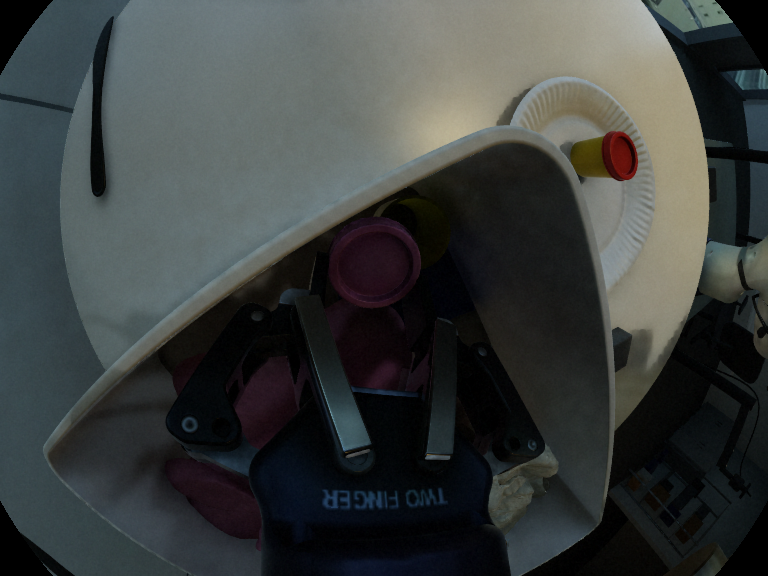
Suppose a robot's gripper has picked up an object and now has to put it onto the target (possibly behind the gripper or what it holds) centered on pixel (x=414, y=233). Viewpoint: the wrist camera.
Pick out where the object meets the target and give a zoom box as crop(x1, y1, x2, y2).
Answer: crop(270, 100, 570, 400)
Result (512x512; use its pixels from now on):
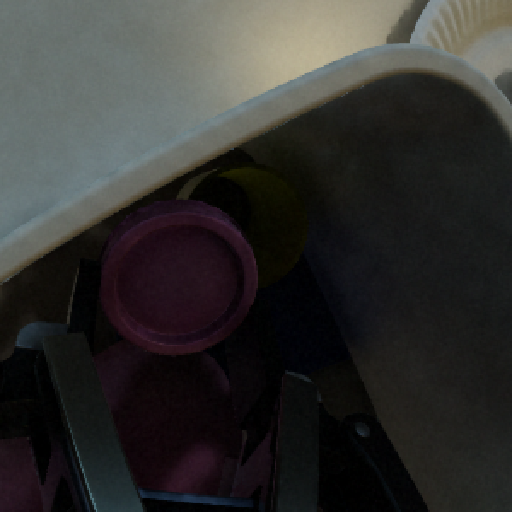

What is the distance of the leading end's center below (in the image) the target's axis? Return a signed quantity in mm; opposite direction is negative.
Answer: 12.5

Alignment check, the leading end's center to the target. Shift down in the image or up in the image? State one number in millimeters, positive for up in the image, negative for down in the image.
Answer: 12.5

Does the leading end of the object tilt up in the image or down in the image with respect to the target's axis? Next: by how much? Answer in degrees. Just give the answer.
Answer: up, 12°
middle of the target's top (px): [246, 227]
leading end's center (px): [176, 275]
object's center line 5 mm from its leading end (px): [178, 282]
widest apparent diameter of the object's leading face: 159 px
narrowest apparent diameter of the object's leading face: 142 px
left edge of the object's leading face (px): [95, 278]
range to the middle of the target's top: 17.7 cm
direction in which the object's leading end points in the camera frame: [-0.16, -0.48, 0.86]
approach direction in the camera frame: [-0.16, -0.30, 0.94]
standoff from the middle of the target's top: 14.9 mm
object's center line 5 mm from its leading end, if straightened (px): [178, 279]
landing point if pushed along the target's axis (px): [170, 266]
